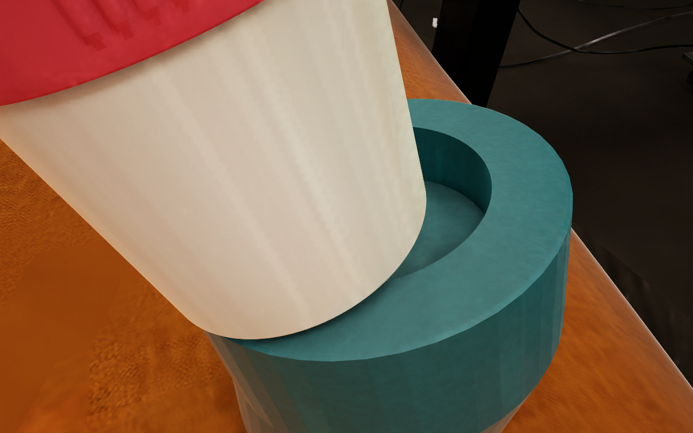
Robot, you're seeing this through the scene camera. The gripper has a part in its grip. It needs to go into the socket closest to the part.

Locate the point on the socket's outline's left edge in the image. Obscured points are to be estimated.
[239, 229]
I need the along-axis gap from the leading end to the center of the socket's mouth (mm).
7 mm
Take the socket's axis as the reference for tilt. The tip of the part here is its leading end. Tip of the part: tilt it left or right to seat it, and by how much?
Left by 7°
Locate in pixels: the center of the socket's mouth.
[360, 192]
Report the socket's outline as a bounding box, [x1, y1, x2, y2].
[239, 126, 491, 287]
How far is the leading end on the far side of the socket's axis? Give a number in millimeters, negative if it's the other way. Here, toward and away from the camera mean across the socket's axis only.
-14
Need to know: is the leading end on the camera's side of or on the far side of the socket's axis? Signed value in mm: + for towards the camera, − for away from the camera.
14
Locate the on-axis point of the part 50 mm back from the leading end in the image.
[195, 44]
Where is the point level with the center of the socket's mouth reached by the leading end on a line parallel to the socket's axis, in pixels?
[300, 242]
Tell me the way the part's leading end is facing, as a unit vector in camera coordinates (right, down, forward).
[0.31, 0.69, 0.65]
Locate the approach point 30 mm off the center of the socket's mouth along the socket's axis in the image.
[337, 97]
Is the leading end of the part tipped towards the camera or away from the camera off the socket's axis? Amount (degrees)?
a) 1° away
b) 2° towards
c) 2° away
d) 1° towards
c
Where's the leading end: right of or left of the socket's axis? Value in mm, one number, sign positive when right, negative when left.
-20
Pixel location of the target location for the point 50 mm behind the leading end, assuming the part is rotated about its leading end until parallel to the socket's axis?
[224, 31]
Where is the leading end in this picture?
[293, 223]
